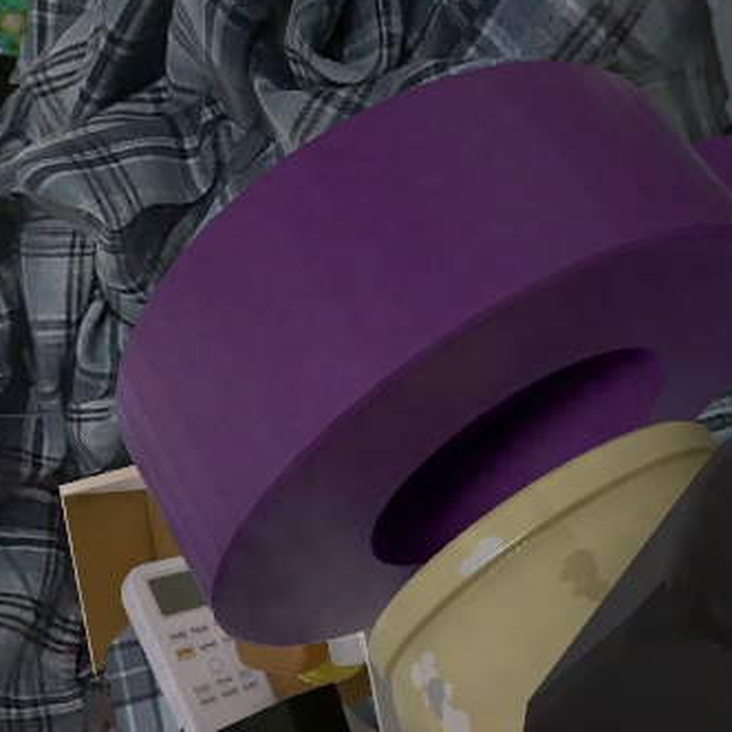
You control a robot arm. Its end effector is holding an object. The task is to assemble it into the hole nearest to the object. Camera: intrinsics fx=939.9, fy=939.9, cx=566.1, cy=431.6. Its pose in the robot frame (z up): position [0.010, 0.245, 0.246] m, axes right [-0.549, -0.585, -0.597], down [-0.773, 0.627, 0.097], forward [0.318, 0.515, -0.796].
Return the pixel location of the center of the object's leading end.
(543, 543)

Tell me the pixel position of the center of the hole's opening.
(525, 463)

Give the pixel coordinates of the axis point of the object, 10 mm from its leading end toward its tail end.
(574, 589)

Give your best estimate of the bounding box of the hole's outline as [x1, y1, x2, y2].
[370, 348, 666, 565]

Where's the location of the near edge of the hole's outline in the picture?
(491, 407)

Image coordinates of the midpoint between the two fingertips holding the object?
(609, 595)

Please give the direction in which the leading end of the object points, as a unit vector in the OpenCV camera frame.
[-0.55, -0.77, 0.32]

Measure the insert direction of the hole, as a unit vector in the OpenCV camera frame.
[-0.55, -0.77, 0.32]

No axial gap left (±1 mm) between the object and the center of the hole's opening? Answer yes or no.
No

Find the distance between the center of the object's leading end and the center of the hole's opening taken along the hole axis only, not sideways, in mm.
27.1 mm

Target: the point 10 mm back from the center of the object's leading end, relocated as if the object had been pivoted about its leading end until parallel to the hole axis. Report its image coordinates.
(573, 589)

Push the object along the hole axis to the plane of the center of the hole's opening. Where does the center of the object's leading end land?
(465, 426)

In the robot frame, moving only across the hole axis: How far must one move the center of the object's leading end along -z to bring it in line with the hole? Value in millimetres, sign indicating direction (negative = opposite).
34.4

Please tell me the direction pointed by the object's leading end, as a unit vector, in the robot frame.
[1.00, 0.00, 0.00]

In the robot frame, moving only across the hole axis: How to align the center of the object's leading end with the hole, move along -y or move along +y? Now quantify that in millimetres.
+y, 18.4 mm

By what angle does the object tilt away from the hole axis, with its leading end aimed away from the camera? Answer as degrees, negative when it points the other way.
0

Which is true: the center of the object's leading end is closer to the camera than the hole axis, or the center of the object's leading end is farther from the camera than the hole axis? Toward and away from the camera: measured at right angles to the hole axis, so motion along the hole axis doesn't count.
Closer

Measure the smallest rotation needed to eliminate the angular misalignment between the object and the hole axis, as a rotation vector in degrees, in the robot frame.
[0, 0, 0]

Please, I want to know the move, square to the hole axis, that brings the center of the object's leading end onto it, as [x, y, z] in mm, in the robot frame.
[0.0, 18.4, -34.4]

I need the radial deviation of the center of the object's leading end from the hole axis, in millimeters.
39.1 mm
